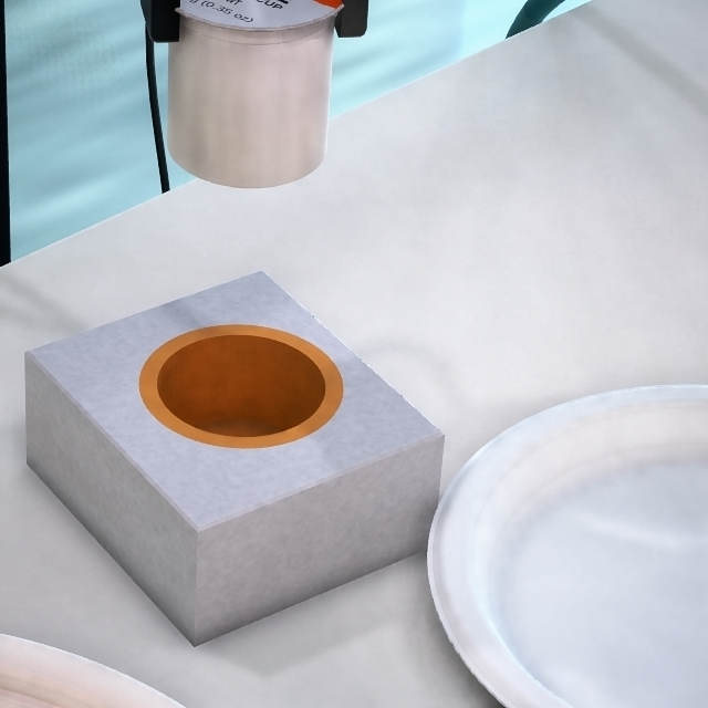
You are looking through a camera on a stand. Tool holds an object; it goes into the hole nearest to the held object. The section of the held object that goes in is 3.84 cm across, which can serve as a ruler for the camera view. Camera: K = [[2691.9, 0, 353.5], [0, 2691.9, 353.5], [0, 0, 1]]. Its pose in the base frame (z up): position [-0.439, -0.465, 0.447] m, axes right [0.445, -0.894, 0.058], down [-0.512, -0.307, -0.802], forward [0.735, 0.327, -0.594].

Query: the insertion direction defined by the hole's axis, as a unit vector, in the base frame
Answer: [0.00, 0.00, -1.00]
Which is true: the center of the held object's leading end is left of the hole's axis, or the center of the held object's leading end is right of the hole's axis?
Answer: left
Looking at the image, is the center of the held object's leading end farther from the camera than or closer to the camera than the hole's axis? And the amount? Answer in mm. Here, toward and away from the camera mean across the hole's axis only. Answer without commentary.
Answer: 8.5 mm farther
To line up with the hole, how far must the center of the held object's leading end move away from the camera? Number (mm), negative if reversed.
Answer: -8.5
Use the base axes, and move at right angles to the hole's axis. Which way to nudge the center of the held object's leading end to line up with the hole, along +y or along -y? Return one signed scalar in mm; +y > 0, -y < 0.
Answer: -4.8
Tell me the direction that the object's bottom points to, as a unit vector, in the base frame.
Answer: [-0.02, -0.01, -1.00]
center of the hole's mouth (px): [241, 384]
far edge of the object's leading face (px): [248, 108]
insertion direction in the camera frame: [-0.06, 0.80, 0.59]
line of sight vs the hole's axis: 53°
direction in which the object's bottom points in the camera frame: [-0.06, 0.81, 0.58]
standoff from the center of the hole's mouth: 64.5 mm
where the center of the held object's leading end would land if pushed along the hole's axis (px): [238, 364]
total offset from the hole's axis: 8.6 mm
